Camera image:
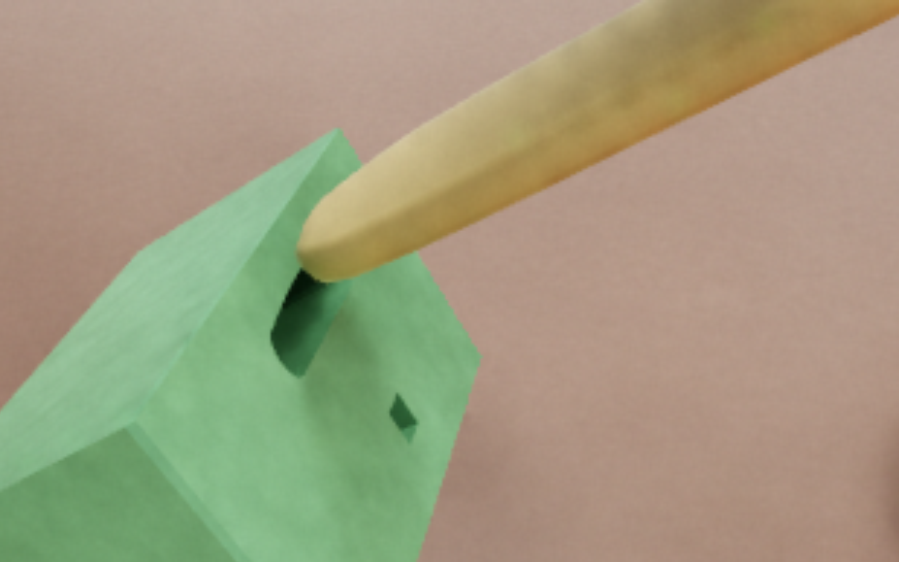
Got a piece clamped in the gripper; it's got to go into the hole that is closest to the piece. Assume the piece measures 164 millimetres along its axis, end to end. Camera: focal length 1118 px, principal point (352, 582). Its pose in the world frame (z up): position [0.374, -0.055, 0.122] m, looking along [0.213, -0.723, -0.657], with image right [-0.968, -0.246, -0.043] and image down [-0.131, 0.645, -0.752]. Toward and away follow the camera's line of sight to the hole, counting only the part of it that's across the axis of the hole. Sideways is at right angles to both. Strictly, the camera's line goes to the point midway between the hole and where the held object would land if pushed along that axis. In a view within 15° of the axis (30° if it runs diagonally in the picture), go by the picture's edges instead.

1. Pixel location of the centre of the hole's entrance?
(318, 292)
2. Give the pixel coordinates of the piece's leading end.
(317, 230)
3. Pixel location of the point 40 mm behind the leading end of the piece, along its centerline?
(723, 16)
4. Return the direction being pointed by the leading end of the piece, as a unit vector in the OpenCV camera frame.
[-0.73, 0.17, 0.66]
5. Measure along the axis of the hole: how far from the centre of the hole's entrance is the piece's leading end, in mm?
2.5 mm
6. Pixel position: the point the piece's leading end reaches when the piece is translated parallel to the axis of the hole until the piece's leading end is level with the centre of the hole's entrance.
(296, 242)
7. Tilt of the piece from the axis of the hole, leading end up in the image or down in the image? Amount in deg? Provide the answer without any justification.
up, 2 degrees
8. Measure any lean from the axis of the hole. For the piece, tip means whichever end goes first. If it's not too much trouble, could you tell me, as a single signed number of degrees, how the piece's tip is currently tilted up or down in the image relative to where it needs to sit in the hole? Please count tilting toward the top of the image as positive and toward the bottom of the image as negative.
+2°
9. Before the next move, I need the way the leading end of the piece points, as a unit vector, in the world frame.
[0.83, -0.19, -0.53]
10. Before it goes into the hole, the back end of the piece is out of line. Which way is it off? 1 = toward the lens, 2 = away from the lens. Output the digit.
1
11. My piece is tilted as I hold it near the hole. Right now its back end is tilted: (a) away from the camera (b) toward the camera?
b
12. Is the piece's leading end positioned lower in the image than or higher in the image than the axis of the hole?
higher
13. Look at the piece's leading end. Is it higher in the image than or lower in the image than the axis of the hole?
higher
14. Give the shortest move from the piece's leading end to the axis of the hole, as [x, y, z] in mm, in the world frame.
[-2.4, 2.1, -3.9]
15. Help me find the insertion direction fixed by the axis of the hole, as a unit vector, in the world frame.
[0.85, 0.00, -0.52]
